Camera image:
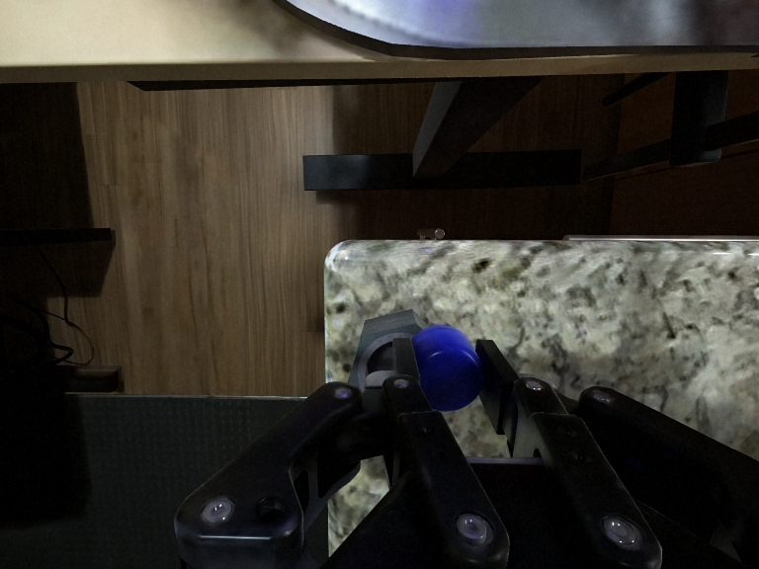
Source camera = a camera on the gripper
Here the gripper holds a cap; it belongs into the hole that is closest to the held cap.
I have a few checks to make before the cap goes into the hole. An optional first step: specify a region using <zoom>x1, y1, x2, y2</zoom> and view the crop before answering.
<zoom>320, 250, 580, 510</zoom>
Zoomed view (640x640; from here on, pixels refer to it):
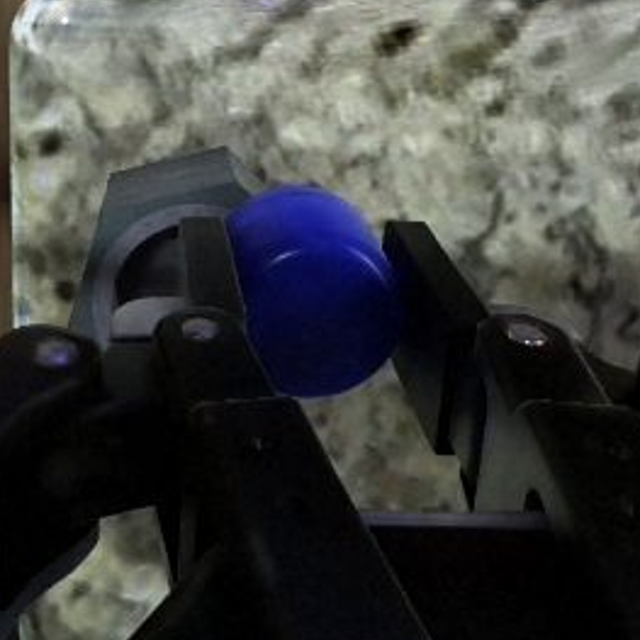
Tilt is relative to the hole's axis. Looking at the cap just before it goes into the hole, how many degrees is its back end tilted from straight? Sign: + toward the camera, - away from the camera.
-7°
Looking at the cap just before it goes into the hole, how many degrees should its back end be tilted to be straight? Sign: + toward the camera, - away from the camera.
+7°
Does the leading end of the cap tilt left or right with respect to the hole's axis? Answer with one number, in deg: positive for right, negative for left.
0
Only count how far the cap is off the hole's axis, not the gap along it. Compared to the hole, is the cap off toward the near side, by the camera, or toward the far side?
Toward the near side, 5 mm.
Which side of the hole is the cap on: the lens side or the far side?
the lens side
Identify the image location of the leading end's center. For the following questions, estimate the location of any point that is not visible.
[292, 263]
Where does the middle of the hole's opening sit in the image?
[196, 305]
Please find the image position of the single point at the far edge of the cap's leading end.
[308, 336]
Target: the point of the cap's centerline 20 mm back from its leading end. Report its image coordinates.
[312, 318]
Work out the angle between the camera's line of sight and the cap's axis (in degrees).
27 degrees
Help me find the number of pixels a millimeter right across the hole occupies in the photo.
5.4
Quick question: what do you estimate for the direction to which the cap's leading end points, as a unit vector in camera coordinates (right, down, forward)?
[-0.02, -0.26, 0.97]
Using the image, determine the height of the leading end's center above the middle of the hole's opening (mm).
4 mm
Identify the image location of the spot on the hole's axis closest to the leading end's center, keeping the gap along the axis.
[197, 313]
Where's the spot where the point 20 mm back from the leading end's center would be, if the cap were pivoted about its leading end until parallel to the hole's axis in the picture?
[309, 304]
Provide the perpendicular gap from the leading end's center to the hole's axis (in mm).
20 mm
